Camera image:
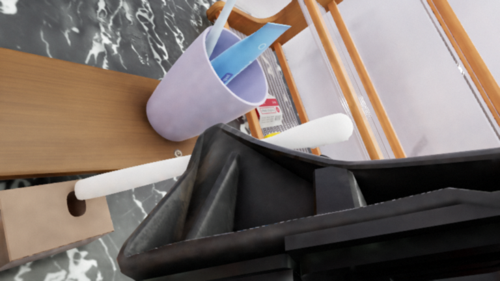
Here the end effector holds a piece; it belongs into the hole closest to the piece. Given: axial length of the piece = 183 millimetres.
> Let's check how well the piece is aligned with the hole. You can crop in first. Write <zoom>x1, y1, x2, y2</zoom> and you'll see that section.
<zoom>30, 140, 130, 240</zoom>
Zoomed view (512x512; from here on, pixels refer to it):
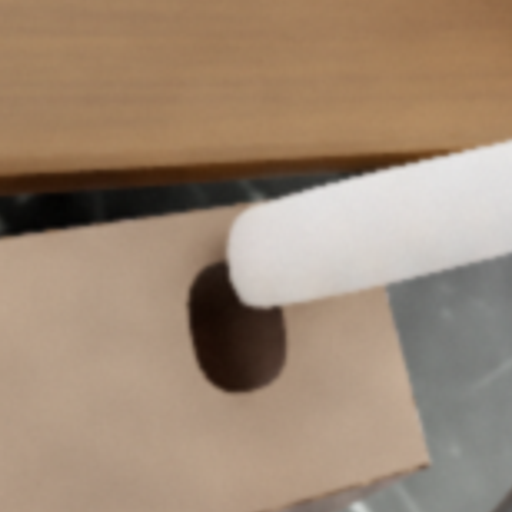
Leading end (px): (237, 262)
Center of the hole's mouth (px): (238, 325)
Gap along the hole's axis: 2 mm
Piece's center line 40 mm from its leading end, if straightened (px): (375, 158)

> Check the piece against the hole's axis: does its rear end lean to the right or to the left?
Right

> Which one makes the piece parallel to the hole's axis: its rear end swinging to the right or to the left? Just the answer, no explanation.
Left

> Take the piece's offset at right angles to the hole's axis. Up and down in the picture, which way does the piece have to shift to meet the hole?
Down

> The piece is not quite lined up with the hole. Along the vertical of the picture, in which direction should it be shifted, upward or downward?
Downward

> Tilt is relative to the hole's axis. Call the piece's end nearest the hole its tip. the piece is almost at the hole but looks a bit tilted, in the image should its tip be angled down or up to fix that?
its tip should be angled down.
